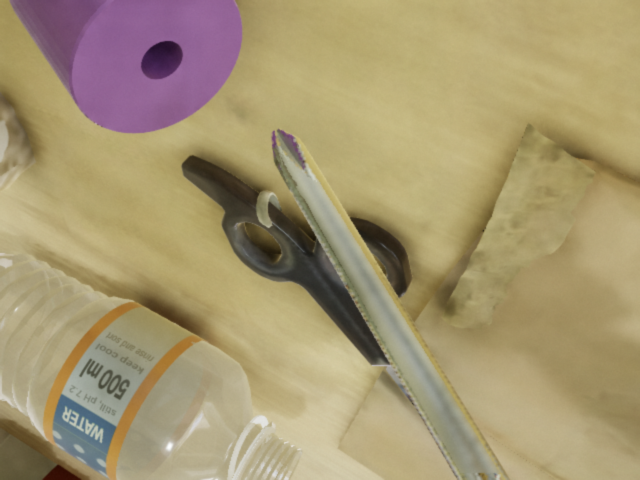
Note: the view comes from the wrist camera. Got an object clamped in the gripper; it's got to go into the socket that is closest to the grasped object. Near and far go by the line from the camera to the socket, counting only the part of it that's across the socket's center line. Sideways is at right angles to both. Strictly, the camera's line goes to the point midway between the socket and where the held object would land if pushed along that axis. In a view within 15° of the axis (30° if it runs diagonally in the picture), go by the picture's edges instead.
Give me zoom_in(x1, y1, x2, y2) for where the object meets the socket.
zoom_in(90, 0, 420, 330)
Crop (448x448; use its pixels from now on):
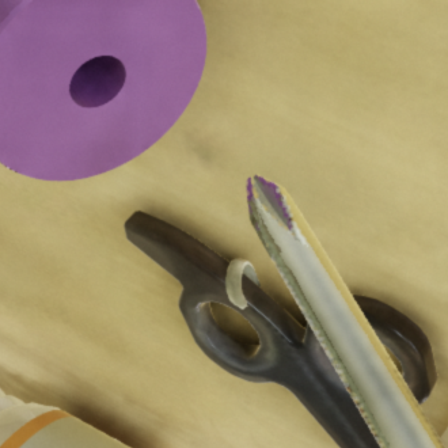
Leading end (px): (253, 180)
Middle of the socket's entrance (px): (98, 82)
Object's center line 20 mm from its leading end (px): (325, 301)
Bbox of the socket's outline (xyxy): [69, 55, 125, 107]
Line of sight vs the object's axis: 54°
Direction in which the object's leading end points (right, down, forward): [-0.45, -0.77, 0.45]
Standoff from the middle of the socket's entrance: 25.3 mm
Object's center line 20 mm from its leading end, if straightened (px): (344, 289)
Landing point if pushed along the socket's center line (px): (155, 64)

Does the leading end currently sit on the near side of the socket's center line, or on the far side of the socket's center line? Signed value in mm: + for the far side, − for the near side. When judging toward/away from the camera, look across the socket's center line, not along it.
+4.2

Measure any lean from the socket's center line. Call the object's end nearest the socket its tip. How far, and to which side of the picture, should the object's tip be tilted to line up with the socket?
8° to the left
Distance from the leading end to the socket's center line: 8.6 mm
